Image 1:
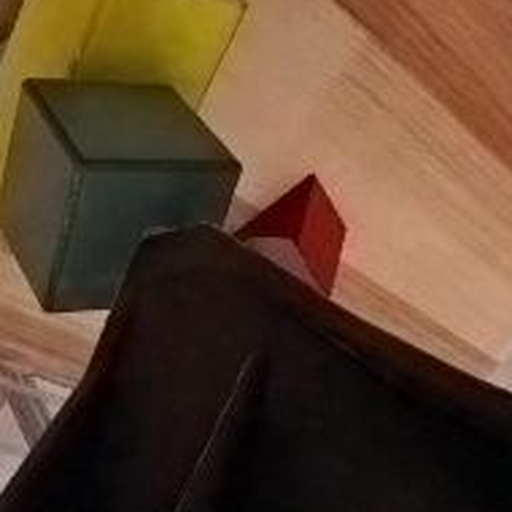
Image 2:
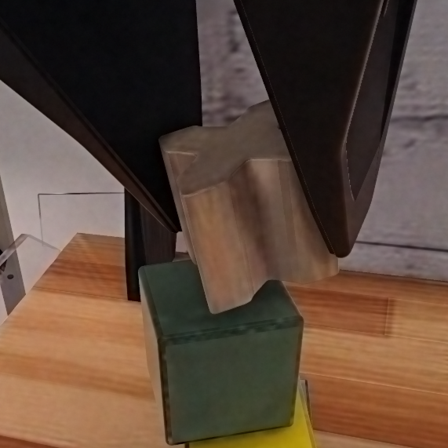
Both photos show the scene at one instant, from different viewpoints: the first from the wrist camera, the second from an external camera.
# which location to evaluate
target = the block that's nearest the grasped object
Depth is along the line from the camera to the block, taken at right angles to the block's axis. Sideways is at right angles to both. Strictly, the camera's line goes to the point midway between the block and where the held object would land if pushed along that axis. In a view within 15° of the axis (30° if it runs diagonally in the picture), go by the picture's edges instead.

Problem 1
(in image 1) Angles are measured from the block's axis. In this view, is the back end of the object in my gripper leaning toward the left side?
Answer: Yes
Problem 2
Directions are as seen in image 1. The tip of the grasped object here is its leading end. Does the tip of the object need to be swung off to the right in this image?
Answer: No.
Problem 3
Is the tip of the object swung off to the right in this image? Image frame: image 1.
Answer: Yes.
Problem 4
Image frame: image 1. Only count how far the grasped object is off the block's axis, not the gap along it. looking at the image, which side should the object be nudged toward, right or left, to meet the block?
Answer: left
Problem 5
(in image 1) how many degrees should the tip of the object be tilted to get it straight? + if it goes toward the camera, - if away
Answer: +7°
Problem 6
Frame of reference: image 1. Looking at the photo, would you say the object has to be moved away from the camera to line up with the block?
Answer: No
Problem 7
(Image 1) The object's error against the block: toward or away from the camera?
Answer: Away
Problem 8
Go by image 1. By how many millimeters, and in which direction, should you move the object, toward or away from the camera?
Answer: 8 mm toward the camera
